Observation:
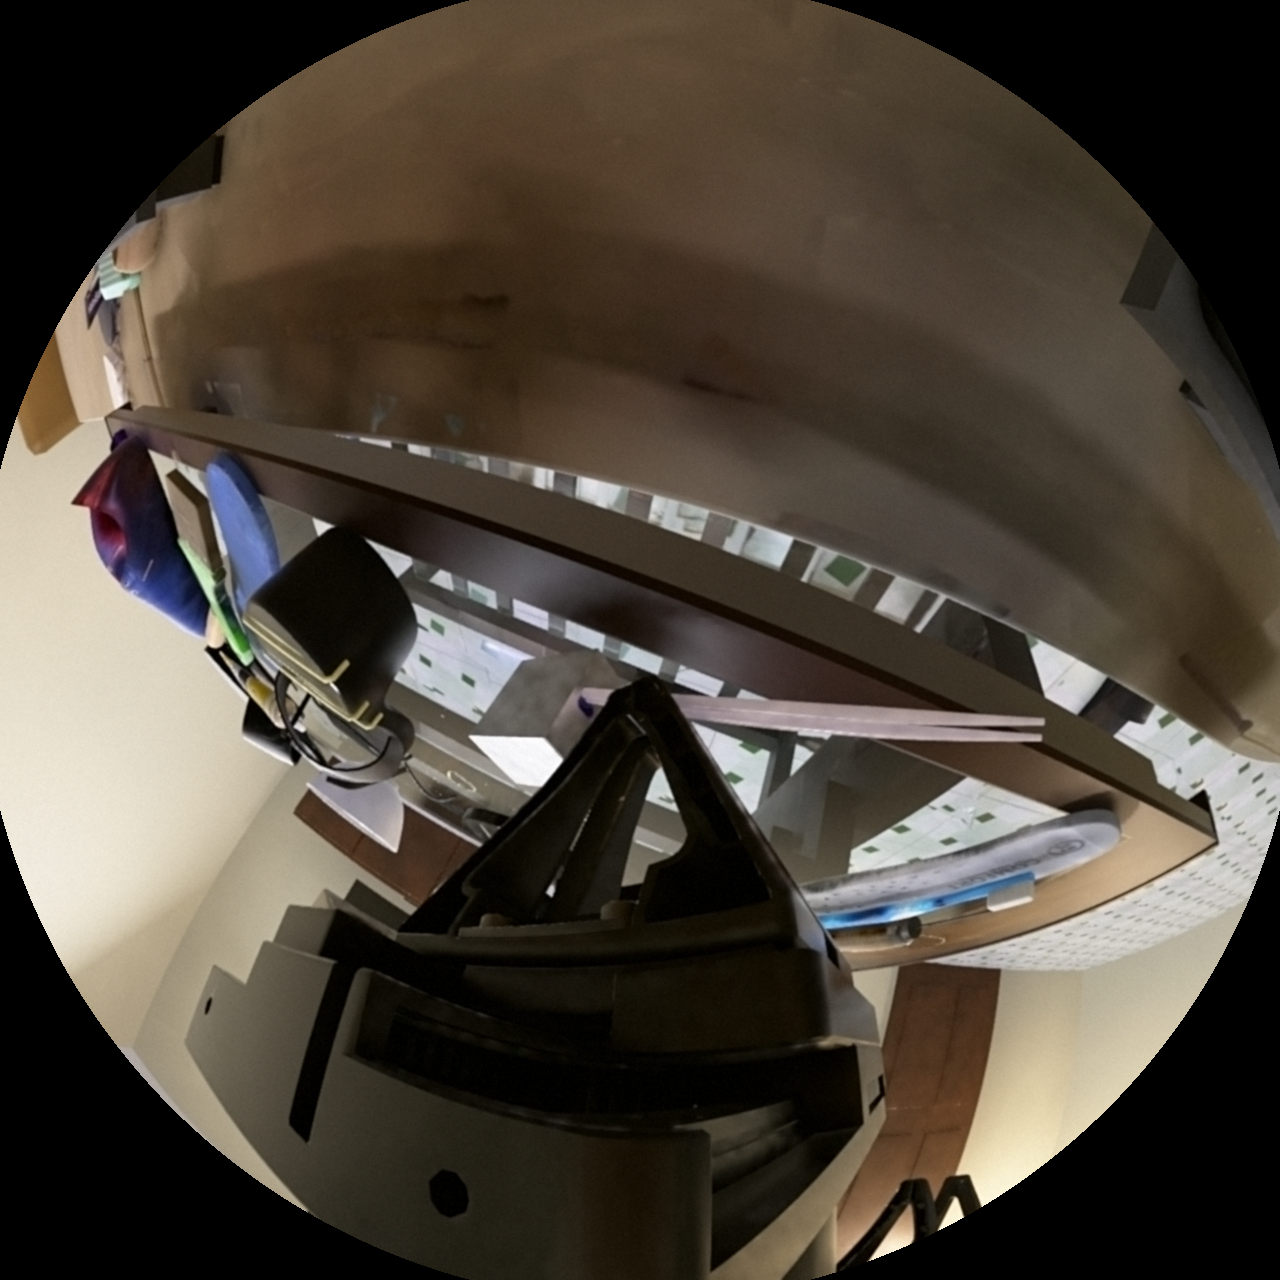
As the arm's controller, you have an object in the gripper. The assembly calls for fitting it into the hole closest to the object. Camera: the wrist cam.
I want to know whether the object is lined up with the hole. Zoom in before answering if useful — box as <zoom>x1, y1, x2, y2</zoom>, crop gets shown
<zoom>540, 650, 640, 750</zoom>
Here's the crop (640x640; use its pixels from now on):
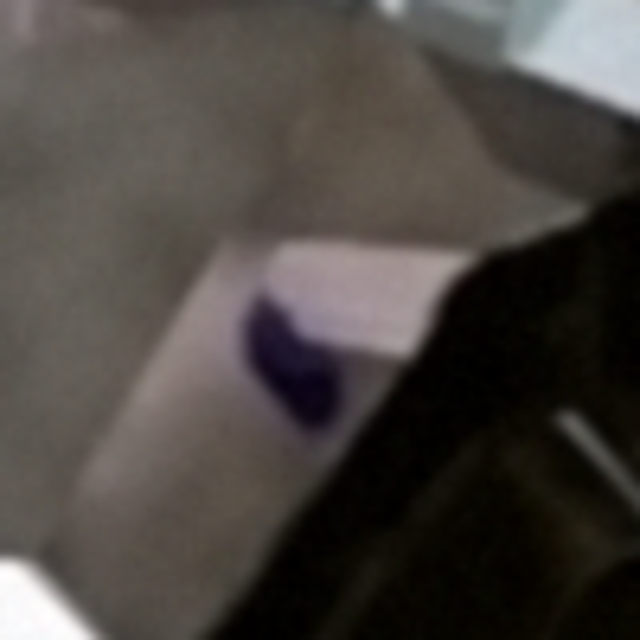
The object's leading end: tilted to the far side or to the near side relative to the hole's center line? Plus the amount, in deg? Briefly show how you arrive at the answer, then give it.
Leading end at (304, 290)
10 mm back along its center line: (448, 307)
If it were straight, that would be at (476, 276)
The difference has a component of 26.0 px to the near side
At about 14.55 px/mm, that's 26.0 / 14.55 = 1.8 mm
Its rear end leans asin(1.8 / 10) = 10° that way, so its leading end points to the far side
Answer: 10° to the far side
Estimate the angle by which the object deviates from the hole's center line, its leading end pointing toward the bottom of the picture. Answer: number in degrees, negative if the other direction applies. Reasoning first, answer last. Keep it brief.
Leading end at (304, 290)
10 mm back along its center line: (448, 307)
If it were straight, that would be at (476, 276)
The difference has a component of 28.9 px toward the bottom of the picture
At about 23.26 px/mm, that's 28.9 / 23.26 = 1.2 mm
Its rear end leans asin(1.2 / 10) = 7° that way, so its leading end points toward the top of the picture
Answer: -7
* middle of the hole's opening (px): (294, 366)
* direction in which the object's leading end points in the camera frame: [-0.70, 0.02, 0.71]
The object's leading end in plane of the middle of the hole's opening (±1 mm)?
yes
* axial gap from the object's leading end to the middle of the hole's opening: 0.8 mm
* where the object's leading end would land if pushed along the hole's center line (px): (290, 291)
